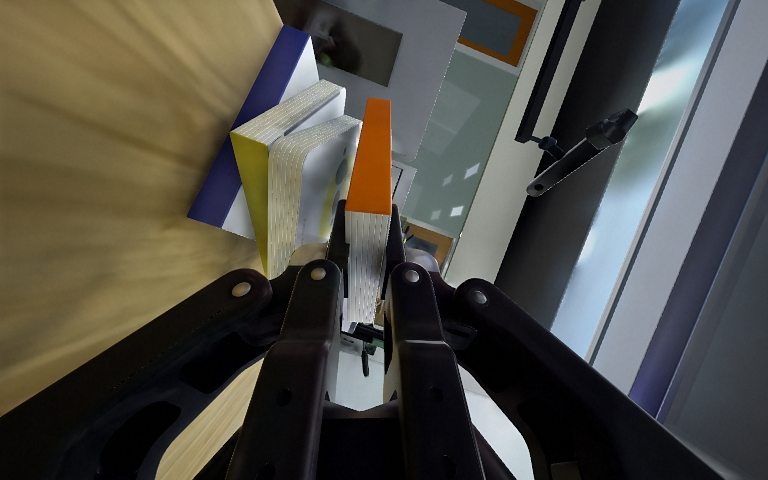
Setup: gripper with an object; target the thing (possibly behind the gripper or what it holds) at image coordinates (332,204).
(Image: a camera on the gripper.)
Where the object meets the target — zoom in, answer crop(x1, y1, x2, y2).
crop(140, 20, 560, 440)
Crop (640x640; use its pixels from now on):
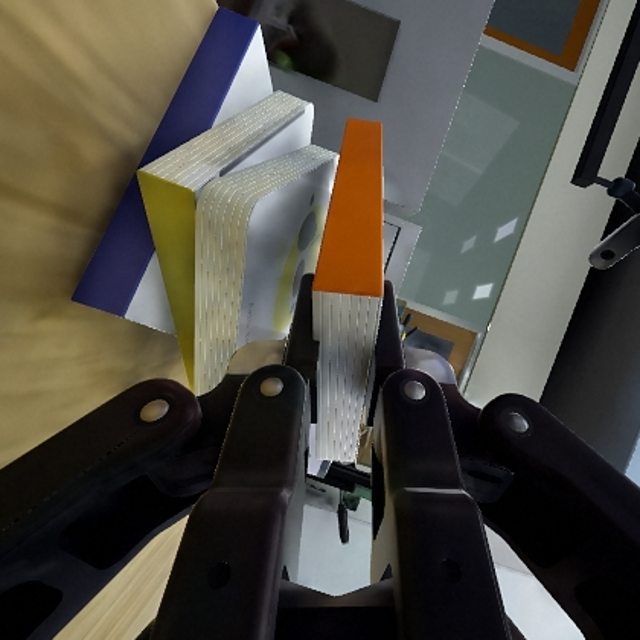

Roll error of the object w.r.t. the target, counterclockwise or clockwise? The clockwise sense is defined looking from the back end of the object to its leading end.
counterclockwise

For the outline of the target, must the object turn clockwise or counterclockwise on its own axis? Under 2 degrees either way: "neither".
clockwise

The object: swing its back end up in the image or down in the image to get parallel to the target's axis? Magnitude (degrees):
down, 14 degrees

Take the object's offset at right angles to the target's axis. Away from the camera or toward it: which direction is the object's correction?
Away from the camera.

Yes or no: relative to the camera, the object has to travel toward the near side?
No
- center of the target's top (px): (293, 281)
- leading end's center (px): (329, 291)
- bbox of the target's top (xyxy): [230, 151, 344, 443]
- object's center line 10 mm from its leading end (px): (356, 293)
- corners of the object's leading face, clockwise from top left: (344, 117), (338, 292), (315, 465), (304, 286)
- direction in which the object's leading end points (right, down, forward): [-0.99, -0.08, -0.06]
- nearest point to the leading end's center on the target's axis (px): (331, 294)
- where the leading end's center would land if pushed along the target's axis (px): (287, 277)
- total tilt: 14 degrees
